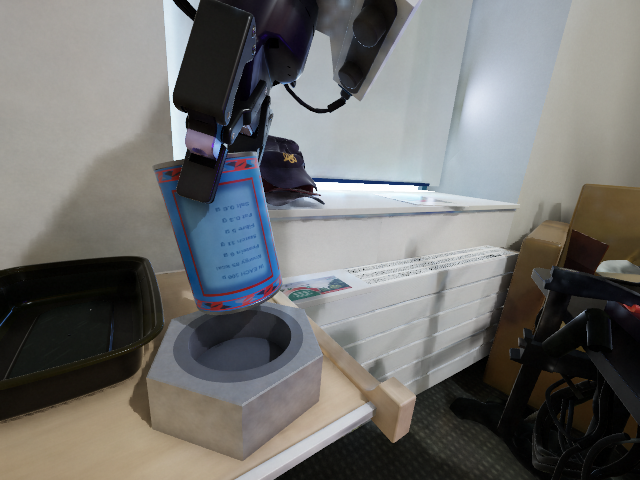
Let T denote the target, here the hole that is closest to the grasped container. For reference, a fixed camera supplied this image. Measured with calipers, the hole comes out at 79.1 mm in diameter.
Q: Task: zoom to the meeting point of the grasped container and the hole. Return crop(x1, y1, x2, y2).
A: crop(40, 140, 320, 420)
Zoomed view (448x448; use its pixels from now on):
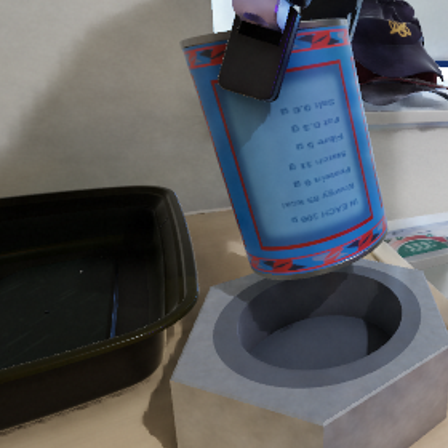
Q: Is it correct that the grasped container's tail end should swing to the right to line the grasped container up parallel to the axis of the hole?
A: yes
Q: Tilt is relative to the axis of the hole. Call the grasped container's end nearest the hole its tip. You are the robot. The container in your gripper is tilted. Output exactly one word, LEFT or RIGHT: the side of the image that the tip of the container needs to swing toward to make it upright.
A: LEFT
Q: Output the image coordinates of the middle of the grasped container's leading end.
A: (321, 242)
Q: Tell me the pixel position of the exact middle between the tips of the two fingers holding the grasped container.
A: (274, 122)
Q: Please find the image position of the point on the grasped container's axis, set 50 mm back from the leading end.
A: (299, 156)
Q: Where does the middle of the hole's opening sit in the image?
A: (323, 312)
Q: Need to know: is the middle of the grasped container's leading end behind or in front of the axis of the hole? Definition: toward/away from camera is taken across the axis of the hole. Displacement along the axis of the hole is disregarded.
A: behind
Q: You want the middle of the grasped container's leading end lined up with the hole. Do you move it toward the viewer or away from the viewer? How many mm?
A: toward, 28.3 mm
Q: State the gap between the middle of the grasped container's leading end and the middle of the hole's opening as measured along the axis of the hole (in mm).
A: 24.8 mm
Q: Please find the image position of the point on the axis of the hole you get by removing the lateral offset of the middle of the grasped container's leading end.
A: (323, 268)
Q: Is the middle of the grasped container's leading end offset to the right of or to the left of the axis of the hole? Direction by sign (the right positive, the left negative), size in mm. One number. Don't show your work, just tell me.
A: -0.7
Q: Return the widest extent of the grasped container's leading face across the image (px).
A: 143 px
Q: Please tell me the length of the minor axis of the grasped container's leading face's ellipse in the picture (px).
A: 54 px
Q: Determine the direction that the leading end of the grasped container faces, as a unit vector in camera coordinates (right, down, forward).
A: [0.15, 0.95, 0.28]
